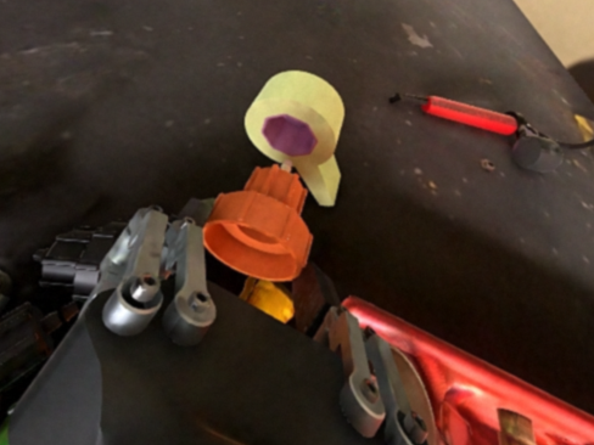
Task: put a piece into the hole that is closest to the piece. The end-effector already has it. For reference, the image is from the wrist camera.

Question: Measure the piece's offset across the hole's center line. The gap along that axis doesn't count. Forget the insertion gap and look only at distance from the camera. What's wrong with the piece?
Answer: Too far from the camera.
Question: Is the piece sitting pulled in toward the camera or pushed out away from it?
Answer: Pushed out away from the camera, 5.9 mm.
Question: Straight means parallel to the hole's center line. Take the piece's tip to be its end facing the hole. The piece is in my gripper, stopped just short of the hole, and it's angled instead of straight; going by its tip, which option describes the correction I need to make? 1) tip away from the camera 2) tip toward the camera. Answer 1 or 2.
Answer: 2
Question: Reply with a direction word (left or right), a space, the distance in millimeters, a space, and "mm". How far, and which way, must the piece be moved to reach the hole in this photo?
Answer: left 8.0 mm
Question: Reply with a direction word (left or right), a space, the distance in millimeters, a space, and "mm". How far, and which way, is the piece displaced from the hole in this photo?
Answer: right 8.0 mm
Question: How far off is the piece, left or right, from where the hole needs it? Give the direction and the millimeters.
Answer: 8.0 mm right
